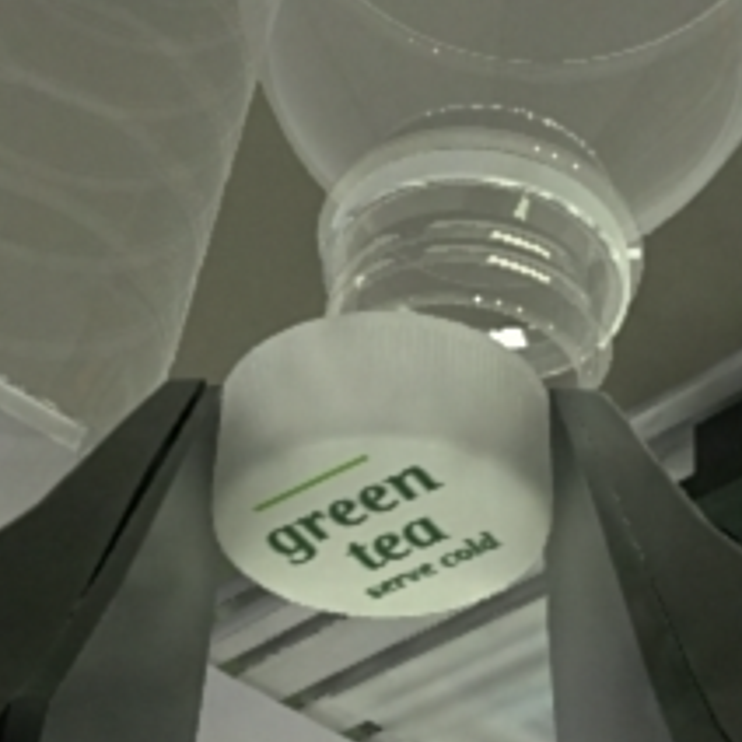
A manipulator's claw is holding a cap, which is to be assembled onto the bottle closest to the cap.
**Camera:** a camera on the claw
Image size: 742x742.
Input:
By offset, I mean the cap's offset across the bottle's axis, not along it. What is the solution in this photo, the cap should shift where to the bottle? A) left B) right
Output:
B

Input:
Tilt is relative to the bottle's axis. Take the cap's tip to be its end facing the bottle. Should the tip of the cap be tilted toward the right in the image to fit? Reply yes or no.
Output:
yes

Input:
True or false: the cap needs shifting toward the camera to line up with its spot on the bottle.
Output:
True

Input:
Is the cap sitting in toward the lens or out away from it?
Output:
out
